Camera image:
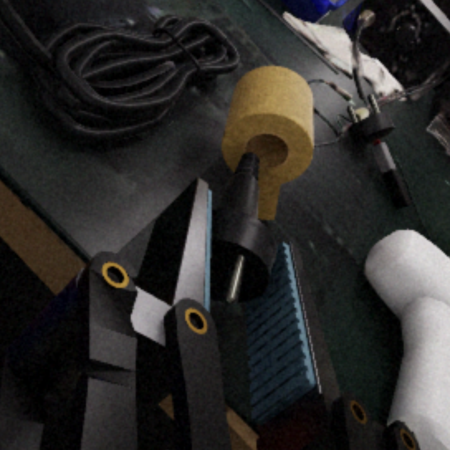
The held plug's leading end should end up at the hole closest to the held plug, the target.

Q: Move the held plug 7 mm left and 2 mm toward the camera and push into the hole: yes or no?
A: No. That move goes the wrong way. Swing the held plug's rear end 3 degrees right, pivoting on its leading end. Move the held plug 7 mm right and 2 mm toward the camera. Then slide it straight in.
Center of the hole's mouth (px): (266, 151)
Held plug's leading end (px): (251, 156)
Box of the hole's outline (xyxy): [245, 133, 288, 167]
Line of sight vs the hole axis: 38 degrees
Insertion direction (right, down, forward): [0.08, -0.63, 0.77]
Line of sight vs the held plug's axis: 38 degrees
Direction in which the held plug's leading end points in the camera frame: [0.13, -0.61, 0.78]
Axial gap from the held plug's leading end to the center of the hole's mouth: 2 mm
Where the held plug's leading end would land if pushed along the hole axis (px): (251, 153)
